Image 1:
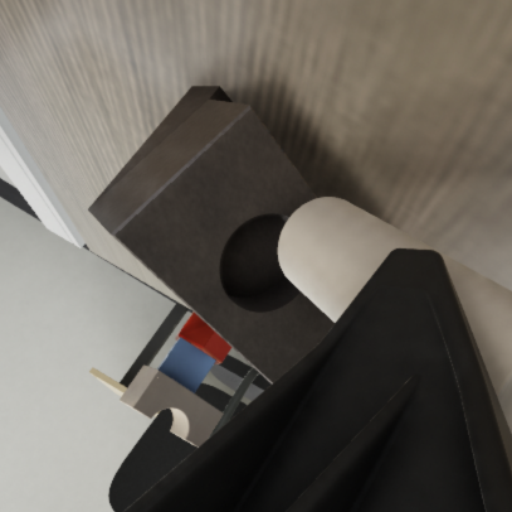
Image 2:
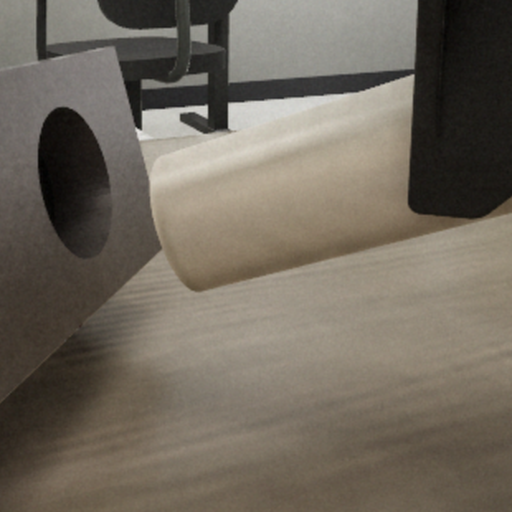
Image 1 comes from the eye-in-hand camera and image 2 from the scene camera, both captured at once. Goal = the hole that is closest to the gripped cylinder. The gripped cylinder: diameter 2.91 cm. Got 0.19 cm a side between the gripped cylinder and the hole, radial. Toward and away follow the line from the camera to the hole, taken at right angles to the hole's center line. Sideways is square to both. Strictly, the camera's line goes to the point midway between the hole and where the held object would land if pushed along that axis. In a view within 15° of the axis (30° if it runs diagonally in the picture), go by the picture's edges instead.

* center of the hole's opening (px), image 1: [268, 264]
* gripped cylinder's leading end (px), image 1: [323, 244]
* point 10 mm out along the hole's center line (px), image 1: [282, 273]
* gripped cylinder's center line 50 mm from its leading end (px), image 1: [420, 315]
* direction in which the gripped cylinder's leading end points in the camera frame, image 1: [-0.47, -0.38, 0.79]
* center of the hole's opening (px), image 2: [77, 181]
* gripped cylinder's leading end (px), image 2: [182, 222]
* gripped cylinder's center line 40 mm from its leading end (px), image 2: [368, 169]
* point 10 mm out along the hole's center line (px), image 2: [119, 172]
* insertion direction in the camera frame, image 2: [-0.91, 0.22, 0.35]
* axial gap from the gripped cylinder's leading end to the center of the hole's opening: 19.7 mm
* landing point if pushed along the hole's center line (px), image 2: [98, 237]
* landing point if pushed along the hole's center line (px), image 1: [292, 229]
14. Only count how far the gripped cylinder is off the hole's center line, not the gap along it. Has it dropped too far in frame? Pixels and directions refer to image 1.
No
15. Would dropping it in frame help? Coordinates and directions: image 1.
Yes
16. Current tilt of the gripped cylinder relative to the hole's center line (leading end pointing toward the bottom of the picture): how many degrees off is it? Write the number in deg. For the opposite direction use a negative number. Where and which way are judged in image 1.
-5
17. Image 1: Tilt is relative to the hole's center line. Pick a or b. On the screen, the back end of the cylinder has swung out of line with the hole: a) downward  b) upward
a
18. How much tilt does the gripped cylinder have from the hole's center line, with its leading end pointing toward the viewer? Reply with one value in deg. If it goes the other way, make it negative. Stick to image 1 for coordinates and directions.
-1
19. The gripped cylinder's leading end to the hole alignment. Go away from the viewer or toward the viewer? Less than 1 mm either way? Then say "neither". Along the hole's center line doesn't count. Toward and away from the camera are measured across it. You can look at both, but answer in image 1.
toward
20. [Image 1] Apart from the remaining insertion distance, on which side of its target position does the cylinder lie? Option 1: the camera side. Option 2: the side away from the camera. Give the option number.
2
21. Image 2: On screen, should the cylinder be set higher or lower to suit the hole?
higher
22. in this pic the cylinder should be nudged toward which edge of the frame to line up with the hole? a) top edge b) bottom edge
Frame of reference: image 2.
a
